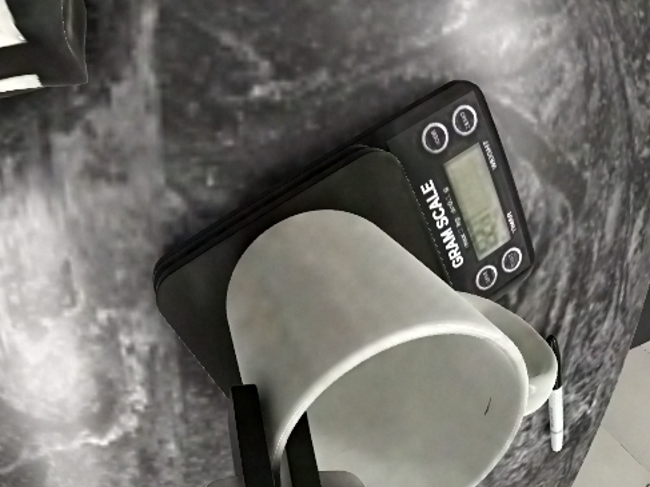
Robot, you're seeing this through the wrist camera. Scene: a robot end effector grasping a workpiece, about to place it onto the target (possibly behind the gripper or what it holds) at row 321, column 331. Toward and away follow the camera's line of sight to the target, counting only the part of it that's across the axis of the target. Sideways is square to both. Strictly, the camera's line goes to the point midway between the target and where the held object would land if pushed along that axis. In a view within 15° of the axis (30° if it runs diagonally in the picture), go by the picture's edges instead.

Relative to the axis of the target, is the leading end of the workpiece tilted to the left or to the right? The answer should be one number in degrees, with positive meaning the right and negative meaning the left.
1

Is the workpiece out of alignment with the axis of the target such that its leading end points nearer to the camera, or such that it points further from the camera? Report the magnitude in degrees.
nearer, 1°

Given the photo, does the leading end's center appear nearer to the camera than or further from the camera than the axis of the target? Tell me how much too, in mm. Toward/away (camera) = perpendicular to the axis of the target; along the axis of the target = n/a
nearer, 23.9 mm

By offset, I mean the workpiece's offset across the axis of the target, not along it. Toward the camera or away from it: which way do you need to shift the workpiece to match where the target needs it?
Away

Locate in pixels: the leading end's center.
(317, 296)

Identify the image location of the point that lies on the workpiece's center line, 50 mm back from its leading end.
(356, 360)

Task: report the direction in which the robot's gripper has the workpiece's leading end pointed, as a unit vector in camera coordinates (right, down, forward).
[-0.17, -0.41, 0.90]

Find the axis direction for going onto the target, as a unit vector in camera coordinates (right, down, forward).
[-0.17, -0.38, 0.91]

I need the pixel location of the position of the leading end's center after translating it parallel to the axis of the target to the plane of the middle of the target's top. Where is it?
(308, 284)
